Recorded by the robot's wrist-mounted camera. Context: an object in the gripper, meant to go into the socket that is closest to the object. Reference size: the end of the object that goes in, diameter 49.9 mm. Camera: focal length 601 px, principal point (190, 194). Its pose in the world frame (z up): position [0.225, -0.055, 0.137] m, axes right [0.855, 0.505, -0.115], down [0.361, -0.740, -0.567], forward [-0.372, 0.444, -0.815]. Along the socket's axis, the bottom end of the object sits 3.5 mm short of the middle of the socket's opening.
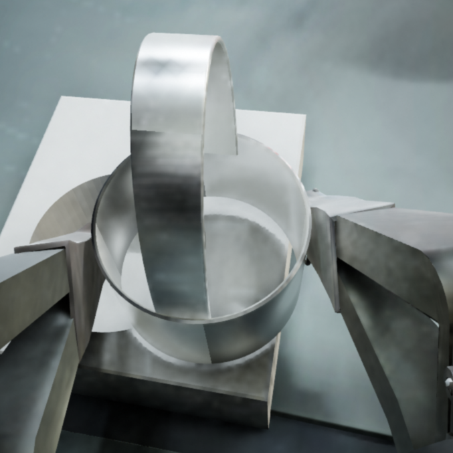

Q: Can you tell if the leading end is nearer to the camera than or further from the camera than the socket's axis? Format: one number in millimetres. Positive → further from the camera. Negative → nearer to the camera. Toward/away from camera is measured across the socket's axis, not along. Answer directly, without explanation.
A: -20
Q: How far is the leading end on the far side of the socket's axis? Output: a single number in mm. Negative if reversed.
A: -20
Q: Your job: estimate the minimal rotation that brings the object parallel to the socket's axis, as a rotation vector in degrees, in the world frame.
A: [-3, -3, 0]
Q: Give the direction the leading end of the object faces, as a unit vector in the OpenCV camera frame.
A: [0.09, 0.51, 0.85]
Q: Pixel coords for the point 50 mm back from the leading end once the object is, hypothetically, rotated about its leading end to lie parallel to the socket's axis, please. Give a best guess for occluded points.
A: (186, 160)
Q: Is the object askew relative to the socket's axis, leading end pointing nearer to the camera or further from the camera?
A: Further
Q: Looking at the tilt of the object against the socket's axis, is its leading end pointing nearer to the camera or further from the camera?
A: Further
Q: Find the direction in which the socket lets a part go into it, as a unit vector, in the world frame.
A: [0.00, 0.00, -1.00]
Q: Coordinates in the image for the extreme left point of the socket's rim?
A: (27, 274)
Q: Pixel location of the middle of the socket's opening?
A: (115, 245)
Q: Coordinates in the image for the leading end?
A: (208, 272)
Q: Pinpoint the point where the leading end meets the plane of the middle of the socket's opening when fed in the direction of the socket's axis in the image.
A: (209, 278)
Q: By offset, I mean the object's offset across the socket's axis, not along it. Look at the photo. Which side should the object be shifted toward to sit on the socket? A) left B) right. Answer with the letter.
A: A
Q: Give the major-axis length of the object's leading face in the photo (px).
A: 183 px
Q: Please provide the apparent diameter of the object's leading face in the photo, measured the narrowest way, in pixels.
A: 168 px
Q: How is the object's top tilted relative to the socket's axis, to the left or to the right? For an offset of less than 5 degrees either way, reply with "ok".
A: ok
